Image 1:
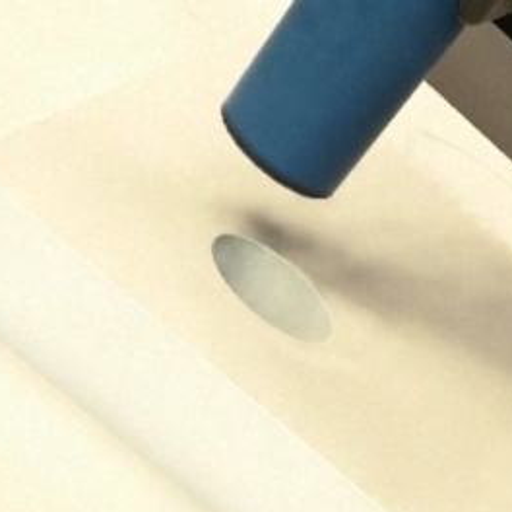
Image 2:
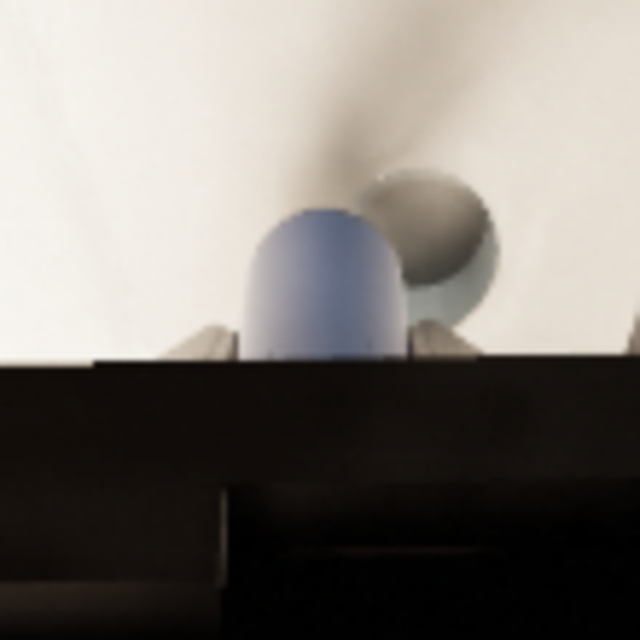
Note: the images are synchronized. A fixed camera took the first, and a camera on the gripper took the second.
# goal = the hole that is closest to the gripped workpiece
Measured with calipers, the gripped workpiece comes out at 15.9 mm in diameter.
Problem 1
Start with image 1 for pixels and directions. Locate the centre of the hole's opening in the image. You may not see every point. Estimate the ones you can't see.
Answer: (274, 286)

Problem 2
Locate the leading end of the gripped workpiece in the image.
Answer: (276, 152)

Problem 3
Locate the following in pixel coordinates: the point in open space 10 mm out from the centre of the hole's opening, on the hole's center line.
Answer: (325, 222)

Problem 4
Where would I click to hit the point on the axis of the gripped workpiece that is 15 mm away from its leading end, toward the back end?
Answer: (357, 43)

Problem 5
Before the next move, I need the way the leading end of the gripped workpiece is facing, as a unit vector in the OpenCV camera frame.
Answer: [-0.60, 0.59, 0.54]

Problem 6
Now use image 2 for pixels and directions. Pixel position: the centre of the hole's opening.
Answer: (418, 250)

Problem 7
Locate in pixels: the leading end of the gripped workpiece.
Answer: (323, 286)

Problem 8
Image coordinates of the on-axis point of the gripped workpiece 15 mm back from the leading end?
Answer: (323, 344)

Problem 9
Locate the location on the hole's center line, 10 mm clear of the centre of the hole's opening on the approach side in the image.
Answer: (422, 282)

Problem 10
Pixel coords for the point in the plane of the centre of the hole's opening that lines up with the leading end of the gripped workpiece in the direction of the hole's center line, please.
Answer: (325, 250)

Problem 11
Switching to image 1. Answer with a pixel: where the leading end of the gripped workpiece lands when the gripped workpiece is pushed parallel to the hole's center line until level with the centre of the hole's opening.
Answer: (222, 224)

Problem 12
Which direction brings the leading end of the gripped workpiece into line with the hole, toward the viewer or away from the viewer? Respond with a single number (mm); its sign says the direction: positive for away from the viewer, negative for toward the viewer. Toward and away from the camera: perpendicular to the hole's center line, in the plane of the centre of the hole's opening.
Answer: -4.2

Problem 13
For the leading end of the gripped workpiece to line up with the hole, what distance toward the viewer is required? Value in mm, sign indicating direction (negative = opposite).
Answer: 4.2
